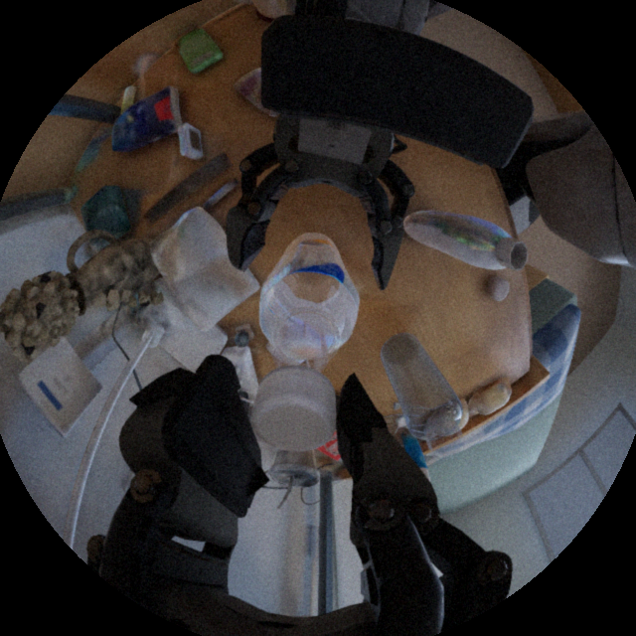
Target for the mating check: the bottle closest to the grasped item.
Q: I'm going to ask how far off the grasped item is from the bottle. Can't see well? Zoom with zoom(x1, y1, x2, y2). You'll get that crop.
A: zoom(200, 310, 380, 490)
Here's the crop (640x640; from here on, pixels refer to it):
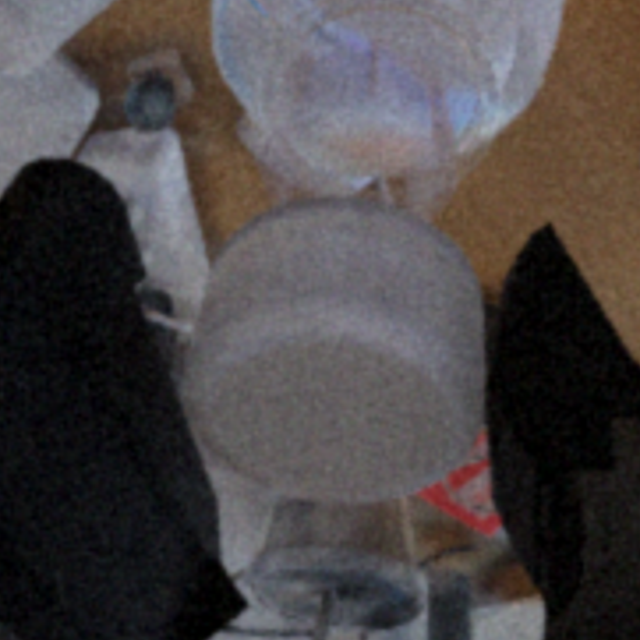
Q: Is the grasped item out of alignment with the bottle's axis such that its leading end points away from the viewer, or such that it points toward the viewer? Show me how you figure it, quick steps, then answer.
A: Leading end at [344, 305]
10 mm back along its center line: [337, 370]
If it were straight, that would be at [337, 375]
The difference has a component of 4.4 px toward the viewer
At about 6.2 px/mm, that's 4.4 / 6.2 = 0.7 mm
Its rear end leans asin(0.7 / 10) = 4° that way, so its leading end points away from the viewer
So: away
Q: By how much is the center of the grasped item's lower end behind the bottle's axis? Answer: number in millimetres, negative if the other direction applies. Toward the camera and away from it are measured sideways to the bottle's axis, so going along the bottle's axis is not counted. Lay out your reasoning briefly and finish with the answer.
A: Leading end at [344, 305], bottle at [355, 176]
Gap along the axis ≈ 15.6 mm
Pushed straight on, it lands at [352, 215]
Its miss has a component of 39.1 px away from the viewer
Scale that way ≈ 6.41 px/mm
Offset = 39.1 / 6.41 = 6.1 mm
So: 6.1
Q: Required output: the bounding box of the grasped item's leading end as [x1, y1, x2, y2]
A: [209, 193, 481, 396]
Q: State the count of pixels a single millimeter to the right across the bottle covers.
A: 8.4
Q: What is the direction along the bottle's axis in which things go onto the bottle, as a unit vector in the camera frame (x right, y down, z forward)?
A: [0.00, -0.45, 0.90]
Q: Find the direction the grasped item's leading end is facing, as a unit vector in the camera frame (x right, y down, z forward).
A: [0.00, -0.38, 0.92]
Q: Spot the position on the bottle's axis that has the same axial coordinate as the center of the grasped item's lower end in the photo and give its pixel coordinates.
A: [347, 265]
